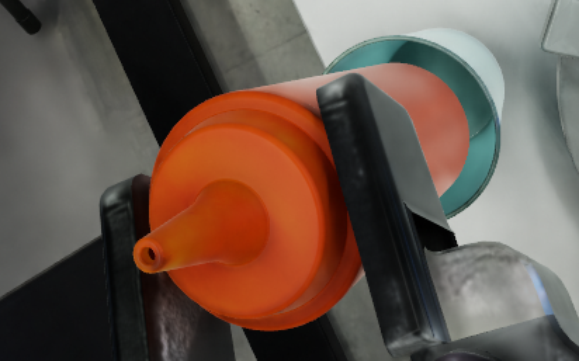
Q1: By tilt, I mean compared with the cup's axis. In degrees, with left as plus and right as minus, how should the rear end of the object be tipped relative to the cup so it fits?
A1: -3.2°

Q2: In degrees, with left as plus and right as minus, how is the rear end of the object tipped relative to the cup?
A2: +3.2°

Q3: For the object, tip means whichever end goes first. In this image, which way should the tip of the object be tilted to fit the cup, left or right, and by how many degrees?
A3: Left, 3.2 degrees

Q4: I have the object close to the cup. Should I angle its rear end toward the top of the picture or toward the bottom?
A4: Bottom
